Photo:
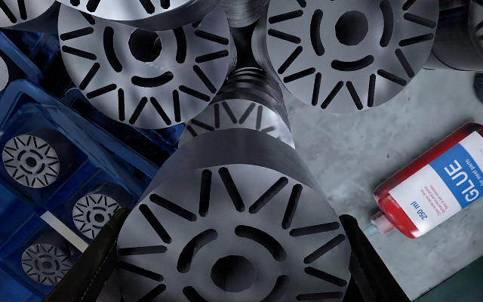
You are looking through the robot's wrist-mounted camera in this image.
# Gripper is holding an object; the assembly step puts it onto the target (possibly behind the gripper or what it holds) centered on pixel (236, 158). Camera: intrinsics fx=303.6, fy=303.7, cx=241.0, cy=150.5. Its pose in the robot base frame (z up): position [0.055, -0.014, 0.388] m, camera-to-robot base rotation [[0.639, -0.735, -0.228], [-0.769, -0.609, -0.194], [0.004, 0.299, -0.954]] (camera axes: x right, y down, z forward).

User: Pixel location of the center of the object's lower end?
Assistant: (235, 209)

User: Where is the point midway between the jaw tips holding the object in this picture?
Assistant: (235, 219)

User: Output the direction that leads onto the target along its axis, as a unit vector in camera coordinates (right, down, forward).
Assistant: [0.00, -0.30, 0.95]

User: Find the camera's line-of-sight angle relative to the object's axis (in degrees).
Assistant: 30°

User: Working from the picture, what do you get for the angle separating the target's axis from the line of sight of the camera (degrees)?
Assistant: 19°

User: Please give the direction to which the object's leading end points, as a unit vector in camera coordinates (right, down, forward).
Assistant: [0.00, -0.32, 0.95]

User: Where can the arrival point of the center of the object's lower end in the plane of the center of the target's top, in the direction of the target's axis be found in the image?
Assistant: (237, 163)

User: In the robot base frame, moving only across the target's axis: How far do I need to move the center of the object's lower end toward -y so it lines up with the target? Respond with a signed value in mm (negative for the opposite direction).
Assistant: -2.5

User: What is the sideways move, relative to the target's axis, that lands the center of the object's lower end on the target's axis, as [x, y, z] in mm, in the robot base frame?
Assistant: [2.4, 2.5, 0.0]

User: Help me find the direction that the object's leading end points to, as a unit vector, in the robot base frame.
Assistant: [0.02, 0.01, -1.00]

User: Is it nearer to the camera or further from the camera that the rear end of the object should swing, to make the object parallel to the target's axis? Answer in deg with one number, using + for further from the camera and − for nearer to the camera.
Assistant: -1

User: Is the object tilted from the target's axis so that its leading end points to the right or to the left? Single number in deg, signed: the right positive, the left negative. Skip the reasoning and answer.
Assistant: 0

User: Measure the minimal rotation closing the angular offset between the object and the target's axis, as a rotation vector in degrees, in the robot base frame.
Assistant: [-1, 1, 0]

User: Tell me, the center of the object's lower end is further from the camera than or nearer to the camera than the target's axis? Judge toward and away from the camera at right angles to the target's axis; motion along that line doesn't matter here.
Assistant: Further

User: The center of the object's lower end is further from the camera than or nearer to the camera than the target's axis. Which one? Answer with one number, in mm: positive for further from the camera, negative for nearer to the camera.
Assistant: 3.4

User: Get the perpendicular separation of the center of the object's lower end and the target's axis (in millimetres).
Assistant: 3.4 mm
